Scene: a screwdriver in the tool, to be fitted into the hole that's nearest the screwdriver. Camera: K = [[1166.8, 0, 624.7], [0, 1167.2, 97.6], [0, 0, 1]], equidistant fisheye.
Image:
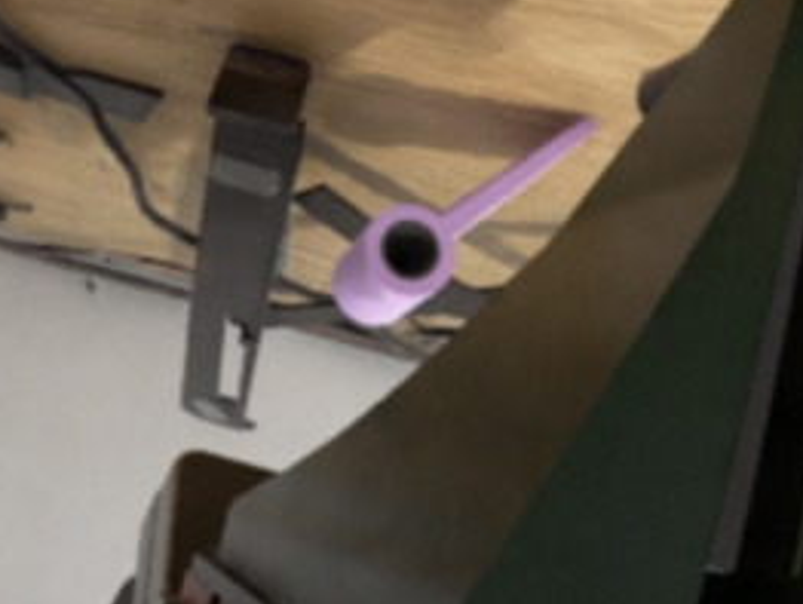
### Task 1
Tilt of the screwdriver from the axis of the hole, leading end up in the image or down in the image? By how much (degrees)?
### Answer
Hard to tell from this view: probably between 26.0 degrees up and 34.0 degrees down. I'd look again from closer, or from another side.

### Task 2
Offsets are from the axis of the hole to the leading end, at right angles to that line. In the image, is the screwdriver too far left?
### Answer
No

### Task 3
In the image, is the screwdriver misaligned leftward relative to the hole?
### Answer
No

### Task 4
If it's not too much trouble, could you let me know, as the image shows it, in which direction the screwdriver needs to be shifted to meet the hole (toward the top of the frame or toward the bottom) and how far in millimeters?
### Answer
Toward the top of the frame, 10 mm

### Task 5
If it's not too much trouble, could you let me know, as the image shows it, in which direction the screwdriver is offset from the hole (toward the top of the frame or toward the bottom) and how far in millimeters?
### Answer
Toward the bottom of the frame, 10 mm

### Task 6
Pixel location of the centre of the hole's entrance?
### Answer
[410, 250]

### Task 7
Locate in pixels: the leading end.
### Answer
[658, 102]

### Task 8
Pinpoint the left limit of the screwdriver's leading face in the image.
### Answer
[632, 95]

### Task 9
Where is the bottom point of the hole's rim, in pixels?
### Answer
[409, 275]

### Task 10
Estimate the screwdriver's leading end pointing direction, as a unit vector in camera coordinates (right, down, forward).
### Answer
[-0.53, 0.28, 0.80]

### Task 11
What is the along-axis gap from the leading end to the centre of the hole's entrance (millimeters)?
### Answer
127

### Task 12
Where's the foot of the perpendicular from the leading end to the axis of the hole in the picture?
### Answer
[649, 34]

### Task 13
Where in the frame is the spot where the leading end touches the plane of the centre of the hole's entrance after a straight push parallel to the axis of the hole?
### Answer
[414, 291]
